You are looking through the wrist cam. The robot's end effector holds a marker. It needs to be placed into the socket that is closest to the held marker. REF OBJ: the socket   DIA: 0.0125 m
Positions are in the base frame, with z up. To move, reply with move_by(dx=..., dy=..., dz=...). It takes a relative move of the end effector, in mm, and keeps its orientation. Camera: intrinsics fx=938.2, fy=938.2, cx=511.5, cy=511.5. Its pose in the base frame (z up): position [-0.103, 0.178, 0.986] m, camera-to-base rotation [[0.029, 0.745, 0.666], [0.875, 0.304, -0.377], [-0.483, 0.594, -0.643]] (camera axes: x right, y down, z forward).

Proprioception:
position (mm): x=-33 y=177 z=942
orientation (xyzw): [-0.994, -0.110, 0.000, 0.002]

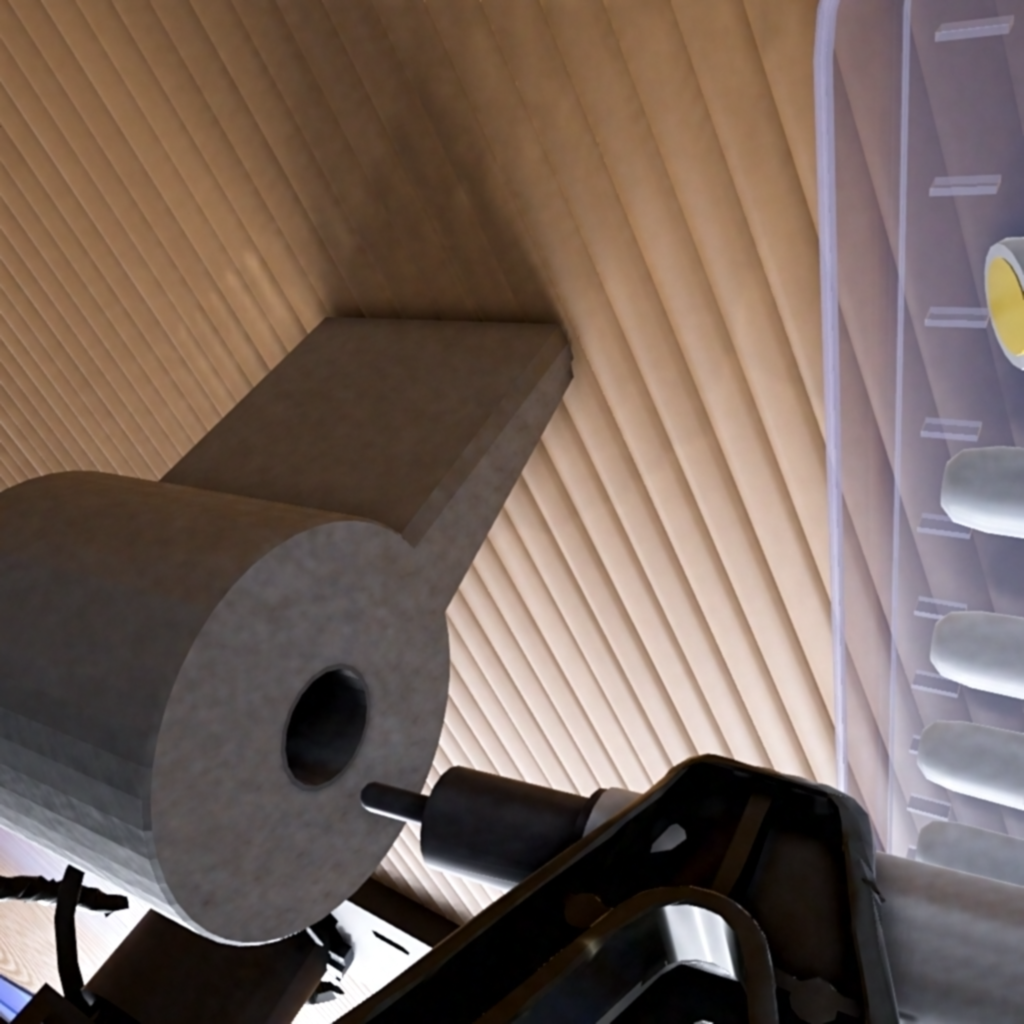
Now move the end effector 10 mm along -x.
move_by(dx=-10, dy=0, dz=0)
